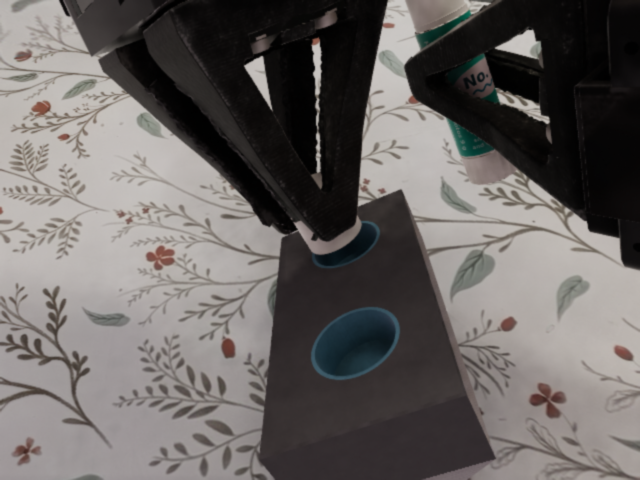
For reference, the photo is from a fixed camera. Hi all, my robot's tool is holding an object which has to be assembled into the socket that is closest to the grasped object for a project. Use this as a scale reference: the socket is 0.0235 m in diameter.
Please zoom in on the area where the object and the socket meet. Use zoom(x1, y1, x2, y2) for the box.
zoom(290, 170, 410, 290)
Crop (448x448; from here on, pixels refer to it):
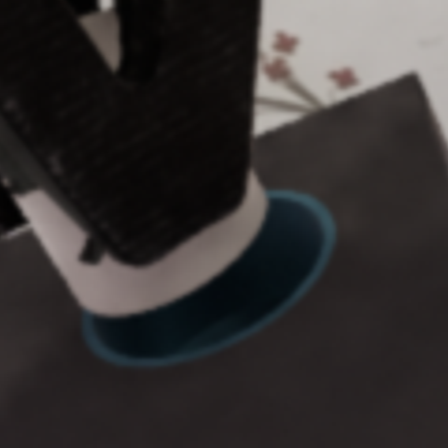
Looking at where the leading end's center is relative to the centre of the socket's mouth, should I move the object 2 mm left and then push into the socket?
Not yet. That move goes the wrong way. Tilt the object's rear end 2.9 degrees right and 2.4 degrees toward the camera, pivoting on its leading end. Move the object 2 mm right. Then guide it straight in.
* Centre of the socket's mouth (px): (206, 275)
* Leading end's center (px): (171, 246)
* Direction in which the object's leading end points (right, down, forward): [0.47, 0.77, 0.44]
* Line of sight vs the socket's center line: 59.9 degrees
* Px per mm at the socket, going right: 10.7
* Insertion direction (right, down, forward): [0.42, 0.77, 0.48]
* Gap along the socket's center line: 5 mm
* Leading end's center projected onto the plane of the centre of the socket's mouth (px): (192, 286)
